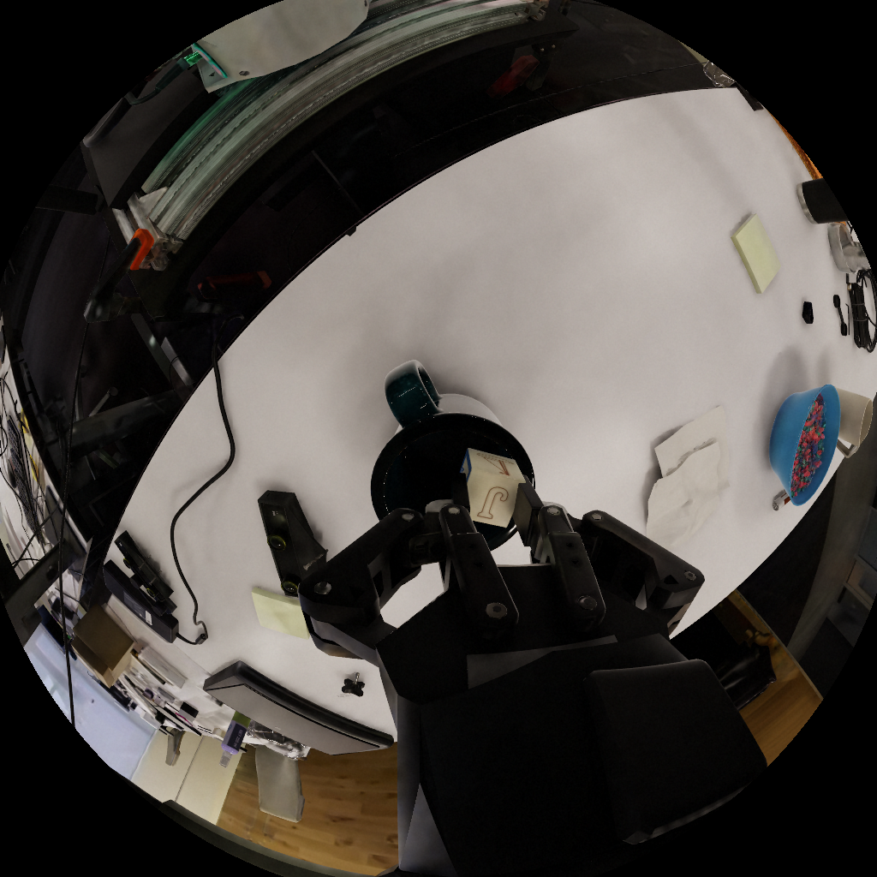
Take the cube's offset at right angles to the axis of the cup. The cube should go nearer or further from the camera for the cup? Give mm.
Further, 11.0 mm.
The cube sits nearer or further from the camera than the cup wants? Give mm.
Nearer, 11.0 mm.
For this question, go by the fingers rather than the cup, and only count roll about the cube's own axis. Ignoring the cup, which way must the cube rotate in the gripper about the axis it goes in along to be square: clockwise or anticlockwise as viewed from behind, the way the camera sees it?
anticlockwise
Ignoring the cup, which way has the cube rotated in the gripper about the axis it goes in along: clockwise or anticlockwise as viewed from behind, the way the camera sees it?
clockwise
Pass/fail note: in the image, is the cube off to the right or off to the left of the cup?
Off to the right
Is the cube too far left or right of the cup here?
right
